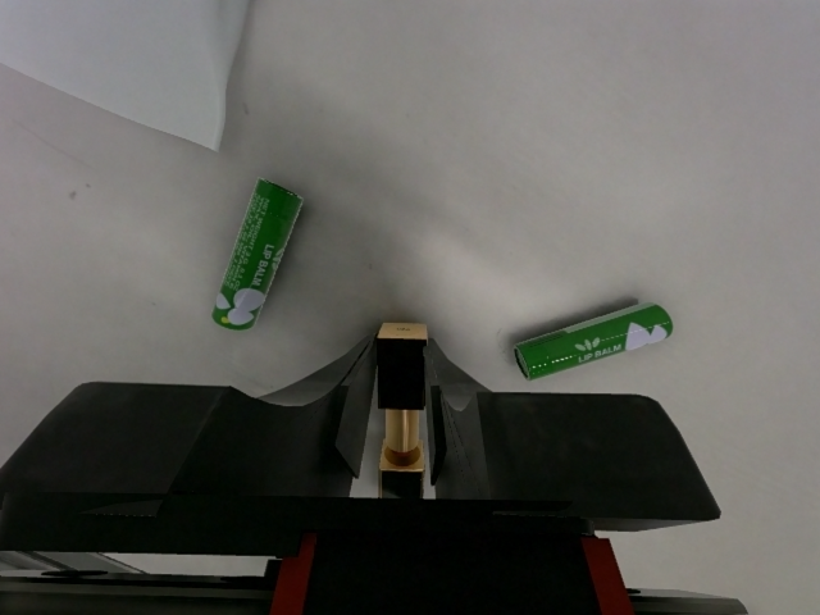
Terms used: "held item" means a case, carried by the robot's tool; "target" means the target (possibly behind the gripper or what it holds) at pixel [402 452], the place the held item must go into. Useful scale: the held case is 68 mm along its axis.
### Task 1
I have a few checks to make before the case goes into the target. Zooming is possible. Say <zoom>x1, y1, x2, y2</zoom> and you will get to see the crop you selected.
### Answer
<zoom>310, 340, 460, 490</zoom>
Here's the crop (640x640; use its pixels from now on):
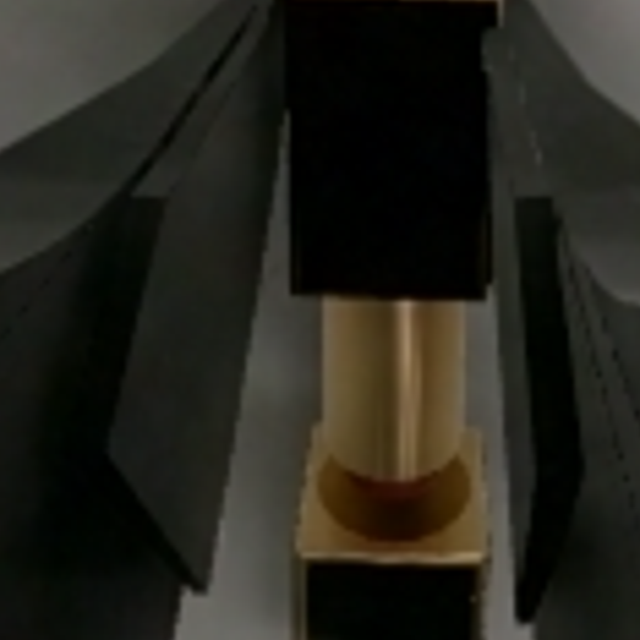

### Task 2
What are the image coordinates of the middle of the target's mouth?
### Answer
[394, 483]

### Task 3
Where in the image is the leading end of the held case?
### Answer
[392, 466]

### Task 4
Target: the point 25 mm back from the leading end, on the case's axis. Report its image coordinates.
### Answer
[394, 293]

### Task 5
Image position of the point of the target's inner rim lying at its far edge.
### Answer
[395, 431]

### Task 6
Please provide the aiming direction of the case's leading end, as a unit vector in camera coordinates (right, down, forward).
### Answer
[-0.02, 0.97, 0.25]

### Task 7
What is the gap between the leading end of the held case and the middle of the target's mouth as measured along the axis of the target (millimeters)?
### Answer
1 mm

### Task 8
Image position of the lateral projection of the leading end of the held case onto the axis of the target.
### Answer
[394, 476]

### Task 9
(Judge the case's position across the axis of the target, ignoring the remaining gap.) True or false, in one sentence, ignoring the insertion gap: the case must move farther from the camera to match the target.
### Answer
False, it must not move farther from the camera.
